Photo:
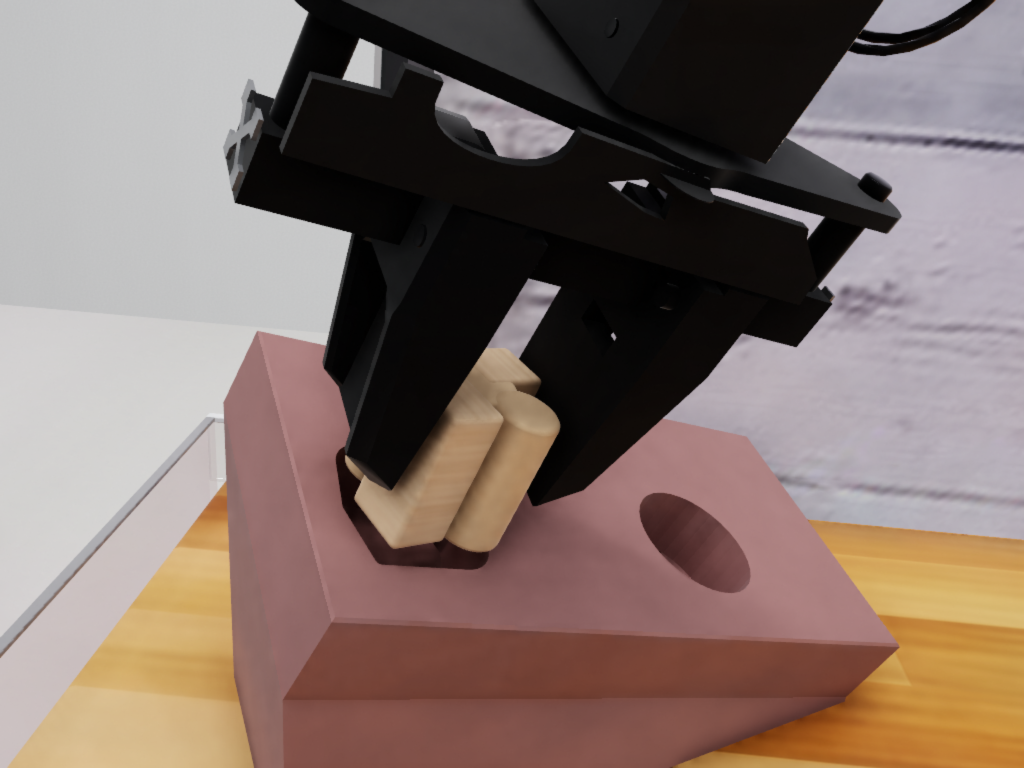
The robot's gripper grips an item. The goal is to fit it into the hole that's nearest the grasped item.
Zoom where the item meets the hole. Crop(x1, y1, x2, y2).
crop(200, 290, 550, 640)
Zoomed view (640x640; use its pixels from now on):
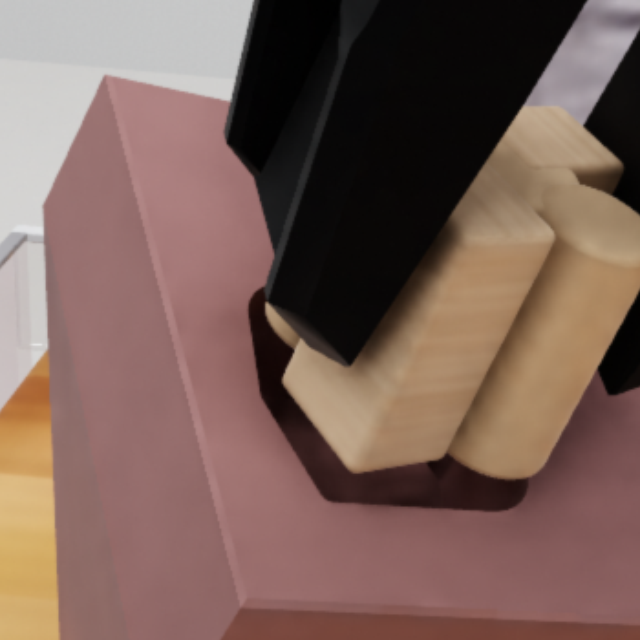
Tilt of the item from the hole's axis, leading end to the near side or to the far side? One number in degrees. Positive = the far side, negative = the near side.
-4
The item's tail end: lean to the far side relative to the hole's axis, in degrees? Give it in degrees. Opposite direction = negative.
4
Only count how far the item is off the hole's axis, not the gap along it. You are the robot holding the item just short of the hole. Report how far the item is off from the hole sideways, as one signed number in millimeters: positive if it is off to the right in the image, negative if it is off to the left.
+1 mm
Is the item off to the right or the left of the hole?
It's off to the right.
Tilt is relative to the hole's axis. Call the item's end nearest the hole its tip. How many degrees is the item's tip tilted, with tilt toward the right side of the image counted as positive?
5°
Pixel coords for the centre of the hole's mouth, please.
(394, 395)
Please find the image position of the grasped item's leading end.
(408, 386)
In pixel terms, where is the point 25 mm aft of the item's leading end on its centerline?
(512, 174)
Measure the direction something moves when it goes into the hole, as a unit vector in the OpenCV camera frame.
[-0.48, 0.74, 0.46]
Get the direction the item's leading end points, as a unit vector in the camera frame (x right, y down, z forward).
[-0.41, 0.81, 0.41]
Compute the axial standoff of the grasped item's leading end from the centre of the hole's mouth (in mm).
2 mm
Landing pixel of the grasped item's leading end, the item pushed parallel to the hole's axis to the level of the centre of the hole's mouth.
(400, 399)
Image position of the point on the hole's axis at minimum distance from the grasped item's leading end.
(403, 382)
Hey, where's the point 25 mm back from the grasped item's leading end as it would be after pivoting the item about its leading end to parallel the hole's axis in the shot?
(531, 194)
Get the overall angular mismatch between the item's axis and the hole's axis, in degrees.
7°
